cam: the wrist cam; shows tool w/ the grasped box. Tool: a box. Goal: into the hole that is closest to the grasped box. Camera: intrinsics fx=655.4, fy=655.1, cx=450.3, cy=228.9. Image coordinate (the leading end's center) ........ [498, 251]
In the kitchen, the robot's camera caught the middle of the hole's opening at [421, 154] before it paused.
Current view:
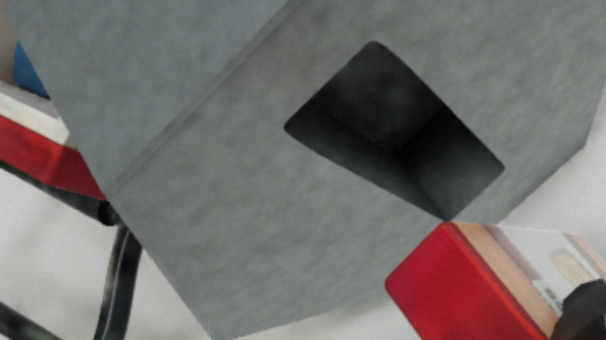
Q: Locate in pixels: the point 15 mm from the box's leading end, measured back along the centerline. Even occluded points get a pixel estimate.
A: [543, 305]
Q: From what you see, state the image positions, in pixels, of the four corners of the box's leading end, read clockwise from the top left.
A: [442, 214], [577, 230], [532, 272], [376, 283]
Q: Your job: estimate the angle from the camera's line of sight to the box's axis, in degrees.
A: 74.4°
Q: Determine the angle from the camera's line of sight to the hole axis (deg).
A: 61.7°
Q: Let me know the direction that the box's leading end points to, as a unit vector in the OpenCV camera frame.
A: [-0.59, -0.73, 0.34]
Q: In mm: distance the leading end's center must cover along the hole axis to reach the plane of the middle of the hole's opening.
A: 26 mm
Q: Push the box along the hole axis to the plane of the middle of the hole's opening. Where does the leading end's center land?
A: [430, 168]
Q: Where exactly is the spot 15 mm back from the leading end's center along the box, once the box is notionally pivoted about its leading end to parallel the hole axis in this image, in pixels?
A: [543, 304]
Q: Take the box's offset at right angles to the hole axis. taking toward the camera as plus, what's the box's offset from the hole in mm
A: -8 mm
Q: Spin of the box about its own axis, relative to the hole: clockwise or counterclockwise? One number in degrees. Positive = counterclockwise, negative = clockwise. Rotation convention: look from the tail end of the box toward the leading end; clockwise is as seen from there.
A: 10.6
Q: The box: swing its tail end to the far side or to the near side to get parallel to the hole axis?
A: near side
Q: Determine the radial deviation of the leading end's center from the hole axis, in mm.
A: 8 mm
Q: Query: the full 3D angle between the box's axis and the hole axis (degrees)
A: 1.9°
